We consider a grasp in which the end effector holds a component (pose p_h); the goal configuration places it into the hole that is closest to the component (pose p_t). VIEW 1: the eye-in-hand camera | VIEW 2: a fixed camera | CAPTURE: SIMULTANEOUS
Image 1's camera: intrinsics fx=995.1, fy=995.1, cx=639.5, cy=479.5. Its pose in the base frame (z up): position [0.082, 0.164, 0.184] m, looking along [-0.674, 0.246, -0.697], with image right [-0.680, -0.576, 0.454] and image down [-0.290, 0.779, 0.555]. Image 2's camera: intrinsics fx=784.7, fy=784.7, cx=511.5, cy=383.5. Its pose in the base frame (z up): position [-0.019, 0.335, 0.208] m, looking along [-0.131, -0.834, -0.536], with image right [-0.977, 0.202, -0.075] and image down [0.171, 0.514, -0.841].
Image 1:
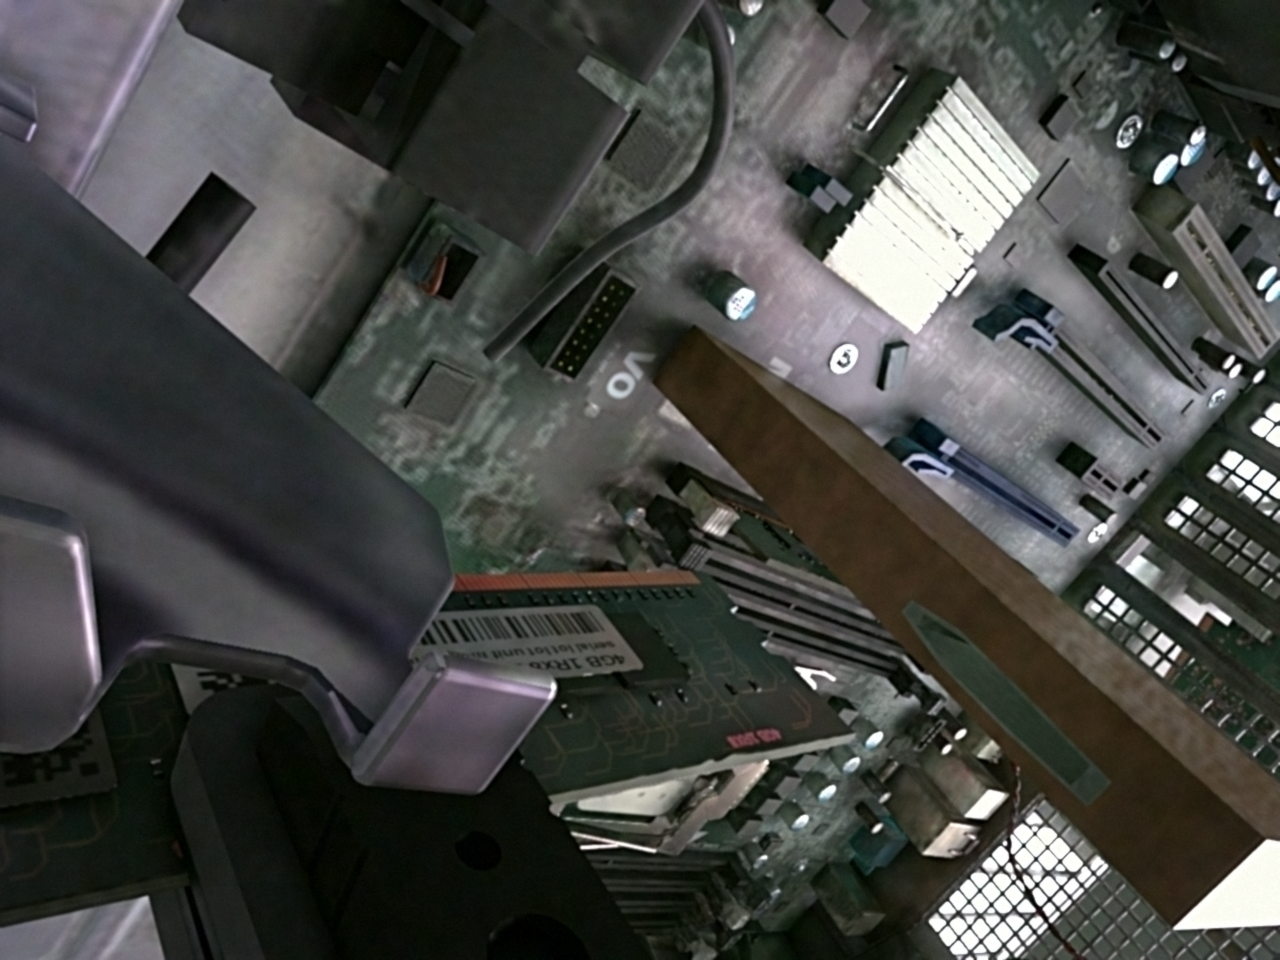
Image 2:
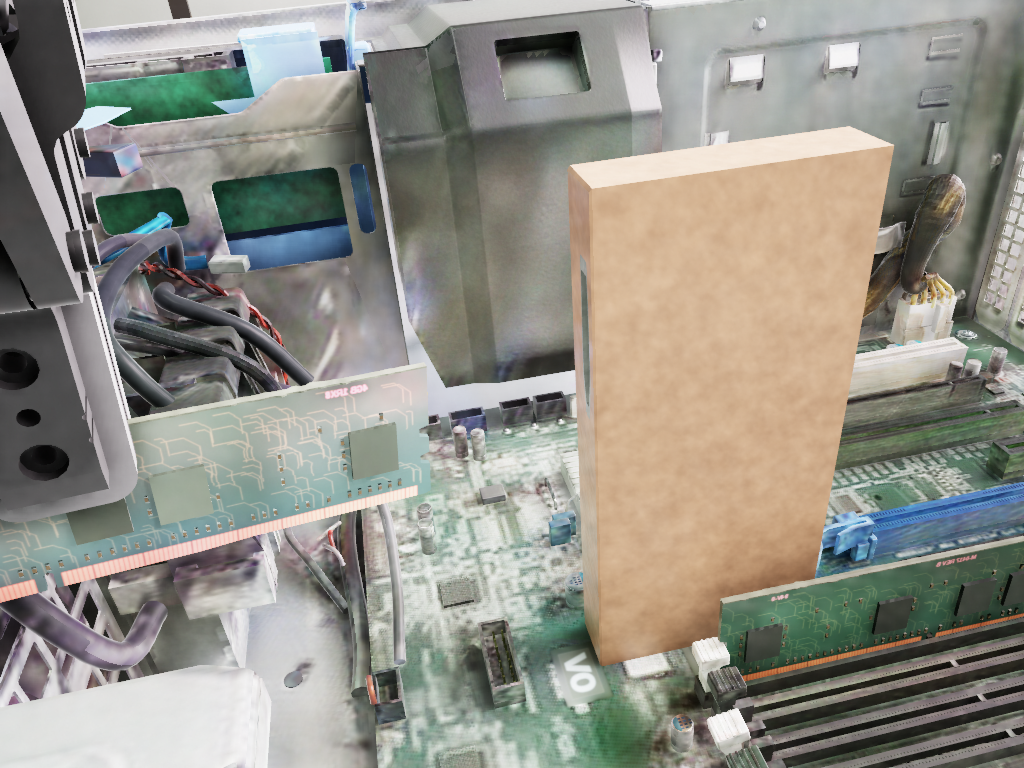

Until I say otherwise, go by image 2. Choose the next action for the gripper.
Swing the component's rear end 14° away from the camera, pivoting on its leading end. Shift the component 12.4 mm up in the image and 2.5 mm away from the camera. Then slide it straight in.
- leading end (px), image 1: [772, 650]
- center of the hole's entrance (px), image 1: [993, 691]
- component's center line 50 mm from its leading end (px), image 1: [426, 687]
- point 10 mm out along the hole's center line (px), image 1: [961, 680]
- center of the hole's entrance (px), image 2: [585, 342]
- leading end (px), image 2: [427, 430]
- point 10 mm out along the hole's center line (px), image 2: [540, 350]
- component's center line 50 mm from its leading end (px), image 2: [165, 488]
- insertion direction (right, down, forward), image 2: [0.98, -0.17, 0.13]
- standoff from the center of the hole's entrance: 36.3 mm
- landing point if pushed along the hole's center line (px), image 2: [598, 399]
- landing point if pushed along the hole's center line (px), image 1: [913, 691]
